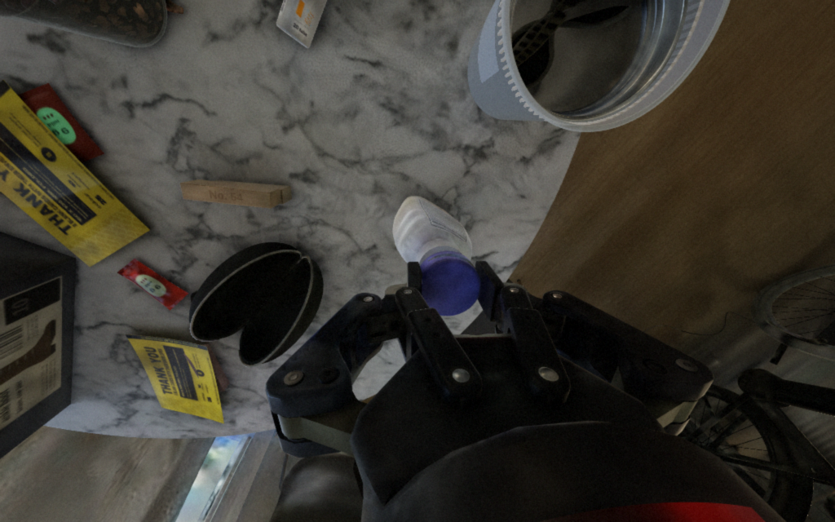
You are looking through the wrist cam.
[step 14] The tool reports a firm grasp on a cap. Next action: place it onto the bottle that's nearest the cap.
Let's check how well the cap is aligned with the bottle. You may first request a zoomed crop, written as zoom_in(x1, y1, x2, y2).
zoom_in(370, 200, 490, 320)
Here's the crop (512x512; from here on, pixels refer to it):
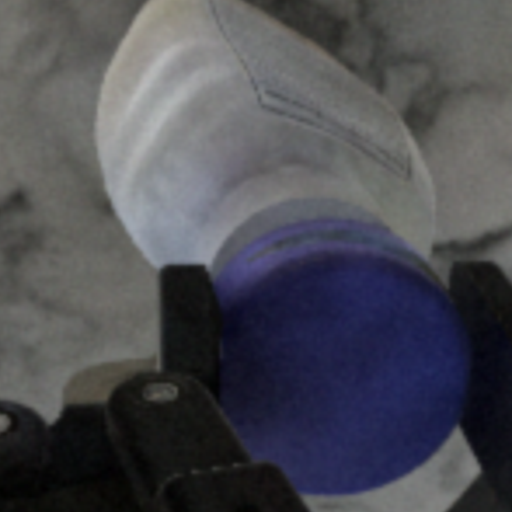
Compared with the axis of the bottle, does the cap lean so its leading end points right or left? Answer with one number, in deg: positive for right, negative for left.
0
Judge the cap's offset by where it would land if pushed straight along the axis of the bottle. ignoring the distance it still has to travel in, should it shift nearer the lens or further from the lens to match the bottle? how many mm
further from the lens, 1.6 mm
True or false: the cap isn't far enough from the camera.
True
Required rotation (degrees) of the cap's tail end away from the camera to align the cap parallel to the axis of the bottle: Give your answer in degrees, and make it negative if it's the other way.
0
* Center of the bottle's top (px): [309, 294]
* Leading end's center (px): [324, 337]
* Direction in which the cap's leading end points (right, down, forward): [-0.06, -0.41, 0.91]
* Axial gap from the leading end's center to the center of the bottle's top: 18.0 mm
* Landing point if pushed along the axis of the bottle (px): [306, 286]
